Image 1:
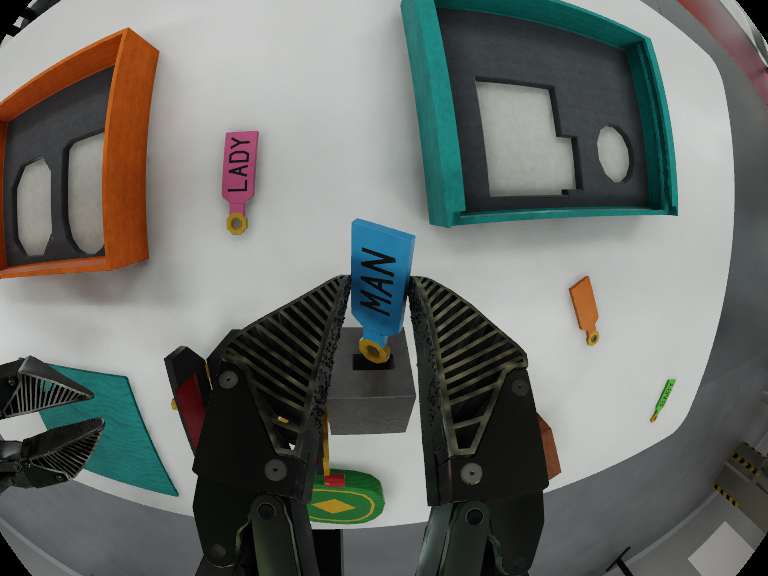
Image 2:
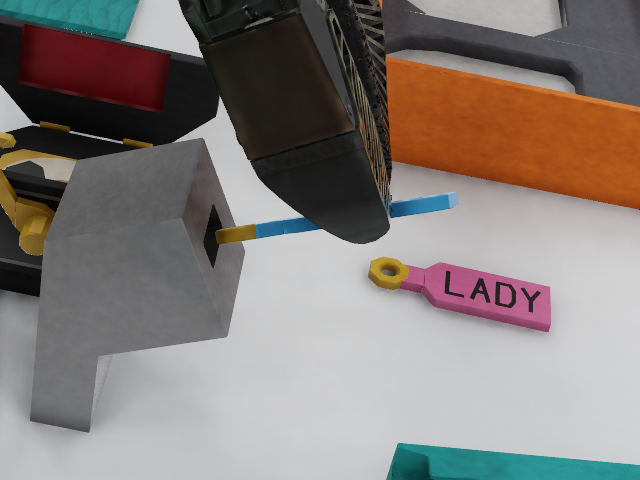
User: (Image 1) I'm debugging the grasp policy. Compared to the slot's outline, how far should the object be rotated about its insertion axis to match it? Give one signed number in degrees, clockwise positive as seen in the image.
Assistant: -33°
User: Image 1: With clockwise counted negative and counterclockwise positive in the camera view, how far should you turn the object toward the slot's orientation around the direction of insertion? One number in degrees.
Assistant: +33°
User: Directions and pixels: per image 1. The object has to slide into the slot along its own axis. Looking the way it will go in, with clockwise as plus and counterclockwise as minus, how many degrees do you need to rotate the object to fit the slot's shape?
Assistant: -33°
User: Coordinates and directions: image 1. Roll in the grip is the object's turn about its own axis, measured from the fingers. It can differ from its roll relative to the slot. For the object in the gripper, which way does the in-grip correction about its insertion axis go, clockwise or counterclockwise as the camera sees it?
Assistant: counterclockwise
